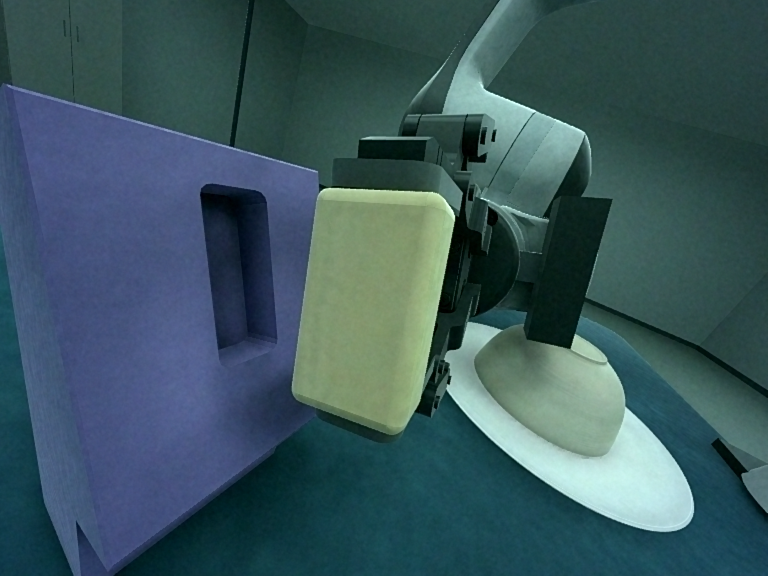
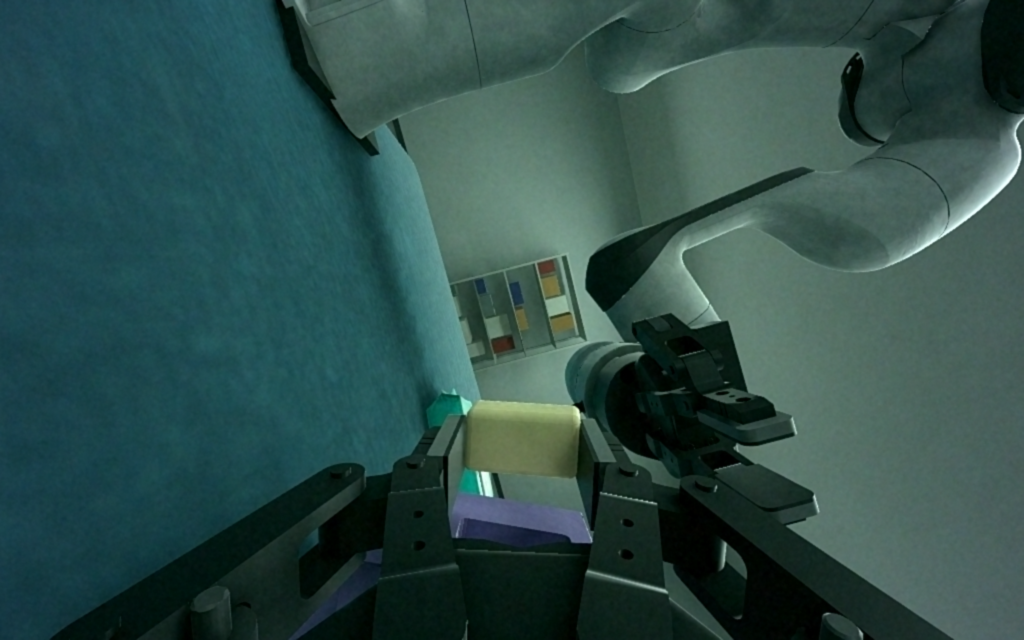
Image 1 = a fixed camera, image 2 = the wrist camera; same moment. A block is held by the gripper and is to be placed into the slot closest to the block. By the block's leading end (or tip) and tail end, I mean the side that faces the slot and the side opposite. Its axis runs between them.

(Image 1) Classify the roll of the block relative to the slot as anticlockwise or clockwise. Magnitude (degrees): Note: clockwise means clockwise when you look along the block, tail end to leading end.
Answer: Clockwise, 7°

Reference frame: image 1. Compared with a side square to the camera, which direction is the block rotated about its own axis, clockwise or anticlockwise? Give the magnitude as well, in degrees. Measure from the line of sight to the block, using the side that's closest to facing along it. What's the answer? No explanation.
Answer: Anticlockwise, 12°

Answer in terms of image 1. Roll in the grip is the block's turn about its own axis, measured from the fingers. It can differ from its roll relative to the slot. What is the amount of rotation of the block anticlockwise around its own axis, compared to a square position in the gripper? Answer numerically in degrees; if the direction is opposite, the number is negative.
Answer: -6

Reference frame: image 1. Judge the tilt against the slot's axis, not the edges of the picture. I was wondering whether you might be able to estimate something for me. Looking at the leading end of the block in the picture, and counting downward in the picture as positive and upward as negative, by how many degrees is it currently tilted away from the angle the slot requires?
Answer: -6°

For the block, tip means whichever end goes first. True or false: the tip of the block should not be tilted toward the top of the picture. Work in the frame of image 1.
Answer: True

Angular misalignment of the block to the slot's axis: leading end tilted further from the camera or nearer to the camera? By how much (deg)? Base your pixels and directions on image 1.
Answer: Nearer, 10°

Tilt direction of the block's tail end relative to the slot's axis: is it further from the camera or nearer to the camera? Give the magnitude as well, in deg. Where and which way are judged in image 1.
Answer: Further, 10°

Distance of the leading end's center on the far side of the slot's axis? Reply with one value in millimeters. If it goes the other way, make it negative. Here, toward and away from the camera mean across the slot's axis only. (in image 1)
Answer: +1
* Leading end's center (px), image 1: (320, 294)
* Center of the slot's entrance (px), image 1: (244, 277)
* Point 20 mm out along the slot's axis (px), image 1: (297, 282)
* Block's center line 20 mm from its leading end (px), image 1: (408, 316)
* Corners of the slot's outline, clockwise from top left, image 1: (198, 181), (266, 191), (278, 348), (220, 371)
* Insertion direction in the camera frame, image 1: [-0.86, -0.08, 0.51]
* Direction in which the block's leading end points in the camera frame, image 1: [-0.91, -0.20, 0.35]
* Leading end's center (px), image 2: (521, 467)
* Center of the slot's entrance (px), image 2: (515, 537)
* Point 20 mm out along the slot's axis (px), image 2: (523, 485)
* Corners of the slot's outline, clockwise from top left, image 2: (461, 516), (569, 535), (576, 560), (454, 539)
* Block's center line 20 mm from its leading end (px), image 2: (521, 418)
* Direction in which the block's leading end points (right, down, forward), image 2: [-0.01, 0.99, 0.10]
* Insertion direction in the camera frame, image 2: [-0.16, 0.99, -0.04]
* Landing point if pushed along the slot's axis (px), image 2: (509, 536)
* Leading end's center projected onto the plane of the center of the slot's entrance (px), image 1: (245, 285)
